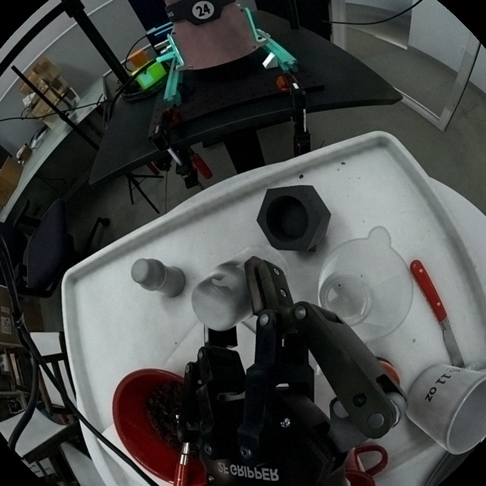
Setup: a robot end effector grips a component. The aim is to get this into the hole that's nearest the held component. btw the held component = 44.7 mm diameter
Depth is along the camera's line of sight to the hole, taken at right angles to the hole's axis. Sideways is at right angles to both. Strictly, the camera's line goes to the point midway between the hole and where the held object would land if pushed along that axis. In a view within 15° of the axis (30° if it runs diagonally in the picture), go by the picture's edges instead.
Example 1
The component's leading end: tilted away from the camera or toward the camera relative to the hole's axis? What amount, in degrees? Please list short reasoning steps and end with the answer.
Leading end at [262, 270]
50 mm back along its center line: [229, 295]
If it were straight, that would be at [218, 295]
The difference has a component of 9.0 px toward the camera
At about 1.01 px/mm, that's 9.0 / 1.01 = 8.9 mm
Its tail end leans asin(8.9 / 50) = 10° that way, so its leading end points away from the camera
Final answer: Away, 10°

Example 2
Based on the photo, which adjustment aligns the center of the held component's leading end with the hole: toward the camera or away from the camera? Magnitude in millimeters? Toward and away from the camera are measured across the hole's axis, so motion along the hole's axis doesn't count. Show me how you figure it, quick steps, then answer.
Leading end at [262, 270], hole at [286, 219]
Gap along the axis ≈ 48.0 mm
Pushed straight in, it lands at [289, 254]
Its miss has a component of 11.0 px away from the camera
Scale that way ≈ 0.9 px/mm
Offset = 11.0 / 0.9 = 12.2 mm
Final answer: Toward, 12.2 mm

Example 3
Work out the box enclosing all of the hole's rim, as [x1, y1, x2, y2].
[266, 195, 308, 242]

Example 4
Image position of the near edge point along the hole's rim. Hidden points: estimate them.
[305, 209]

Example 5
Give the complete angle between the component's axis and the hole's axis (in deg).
10°

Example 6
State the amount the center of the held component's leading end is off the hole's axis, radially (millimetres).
34.9 mm
